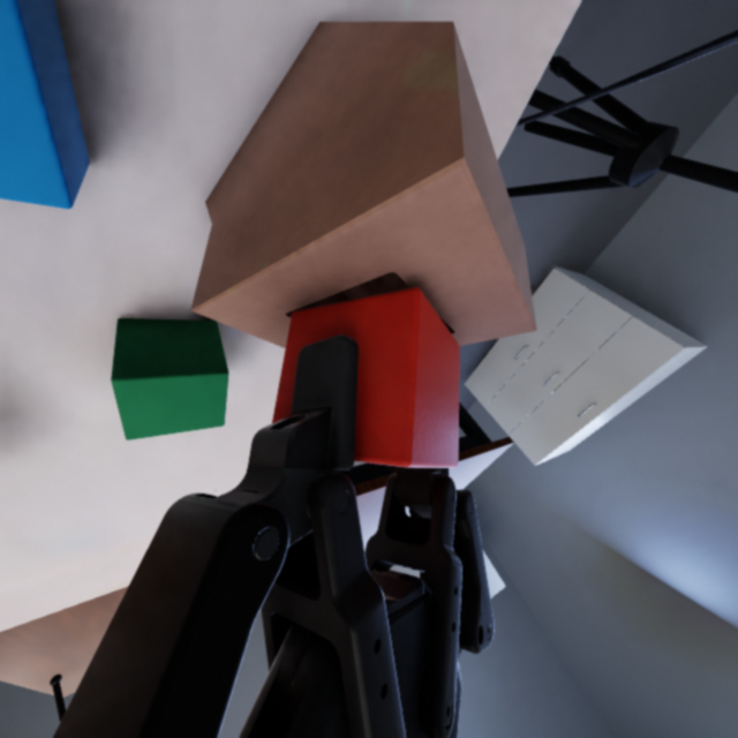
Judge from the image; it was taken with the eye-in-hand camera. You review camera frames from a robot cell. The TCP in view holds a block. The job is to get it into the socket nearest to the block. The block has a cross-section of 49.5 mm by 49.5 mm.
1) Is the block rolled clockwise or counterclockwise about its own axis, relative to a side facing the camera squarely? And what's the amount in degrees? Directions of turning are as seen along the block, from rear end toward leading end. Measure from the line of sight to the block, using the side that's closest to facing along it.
Counterclockwise, 29°
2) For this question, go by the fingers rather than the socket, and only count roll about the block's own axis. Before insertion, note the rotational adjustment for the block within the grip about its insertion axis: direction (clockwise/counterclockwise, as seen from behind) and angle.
Counterclockwise, 8°
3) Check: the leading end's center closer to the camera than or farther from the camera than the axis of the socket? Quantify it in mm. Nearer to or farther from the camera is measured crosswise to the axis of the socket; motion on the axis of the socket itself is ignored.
Closer, 3.7 mm
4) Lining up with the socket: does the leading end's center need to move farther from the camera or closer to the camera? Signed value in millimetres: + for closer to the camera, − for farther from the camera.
-3.7
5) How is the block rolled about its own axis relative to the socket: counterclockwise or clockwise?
Clockwise
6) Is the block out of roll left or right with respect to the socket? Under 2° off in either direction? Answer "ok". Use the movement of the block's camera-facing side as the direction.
Right
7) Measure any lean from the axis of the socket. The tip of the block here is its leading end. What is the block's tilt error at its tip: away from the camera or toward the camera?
The tip is off by 2° toward the camera.
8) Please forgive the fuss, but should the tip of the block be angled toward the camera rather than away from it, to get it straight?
No
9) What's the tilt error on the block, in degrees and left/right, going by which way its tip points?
3° right
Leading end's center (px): (381, 328)
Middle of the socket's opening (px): (373, 323)
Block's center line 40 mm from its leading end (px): (372, 432)
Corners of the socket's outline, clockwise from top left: (283, 314), (393, 270), (455, 332), (361, 353)
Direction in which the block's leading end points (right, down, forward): [0.10, -0.96, 0.27]
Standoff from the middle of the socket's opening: 3.9 mm
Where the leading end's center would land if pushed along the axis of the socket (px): (381, 319)
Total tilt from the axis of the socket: 4°
